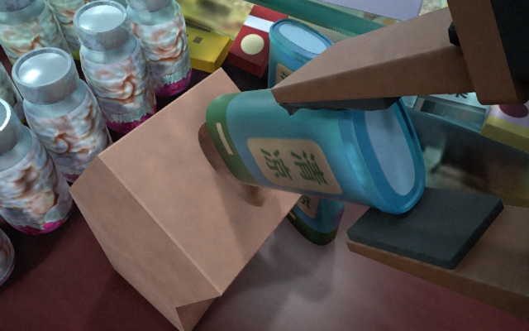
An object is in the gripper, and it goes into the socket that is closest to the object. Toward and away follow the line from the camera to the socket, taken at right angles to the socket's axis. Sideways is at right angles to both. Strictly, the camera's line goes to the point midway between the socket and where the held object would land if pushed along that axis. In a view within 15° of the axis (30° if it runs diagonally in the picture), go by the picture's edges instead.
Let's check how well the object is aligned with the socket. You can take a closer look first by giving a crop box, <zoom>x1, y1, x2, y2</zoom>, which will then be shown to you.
<zoom>100, 0, 420, 320</zoom>
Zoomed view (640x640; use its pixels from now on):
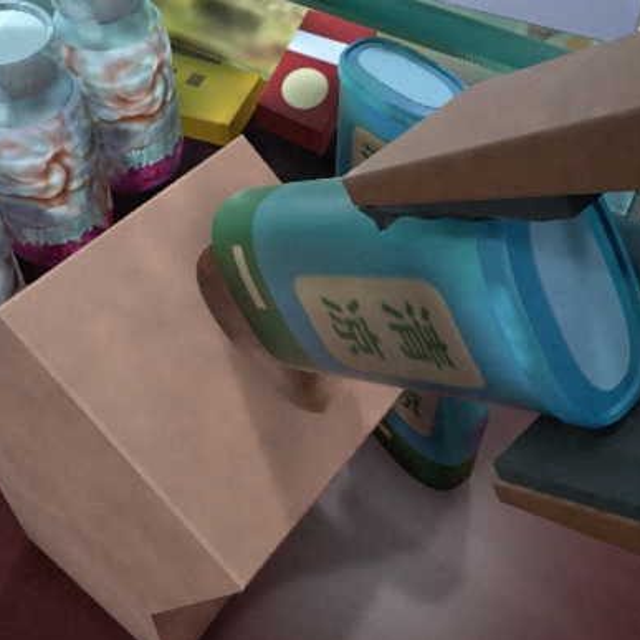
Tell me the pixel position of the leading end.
[278, 280]
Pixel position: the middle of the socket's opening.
[278, 322]
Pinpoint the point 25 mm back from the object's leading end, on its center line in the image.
[352, 283]
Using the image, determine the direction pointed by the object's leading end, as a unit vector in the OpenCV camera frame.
[-0.57, -0.07, 0.82]
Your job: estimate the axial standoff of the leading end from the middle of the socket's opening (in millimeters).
7.5
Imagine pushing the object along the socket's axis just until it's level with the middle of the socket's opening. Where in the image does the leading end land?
[259, 294]
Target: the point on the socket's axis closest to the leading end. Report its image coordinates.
[298, 309]
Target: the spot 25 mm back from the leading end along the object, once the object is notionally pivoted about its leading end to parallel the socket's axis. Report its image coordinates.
[350, 228]
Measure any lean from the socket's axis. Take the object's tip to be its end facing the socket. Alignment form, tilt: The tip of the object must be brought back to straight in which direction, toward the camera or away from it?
The tip must be brought back 13° toward the camera.
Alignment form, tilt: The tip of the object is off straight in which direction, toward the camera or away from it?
The tip is off straight by 13° away from the camera.
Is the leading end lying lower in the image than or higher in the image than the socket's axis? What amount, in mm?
7.1 mm higher
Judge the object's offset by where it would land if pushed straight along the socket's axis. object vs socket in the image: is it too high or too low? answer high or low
high
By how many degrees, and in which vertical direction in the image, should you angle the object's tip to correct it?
19° down
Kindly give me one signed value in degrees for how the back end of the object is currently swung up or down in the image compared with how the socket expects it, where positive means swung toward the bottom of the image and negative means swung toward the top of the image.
+19°
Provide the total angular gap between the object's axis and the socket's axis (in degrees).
23
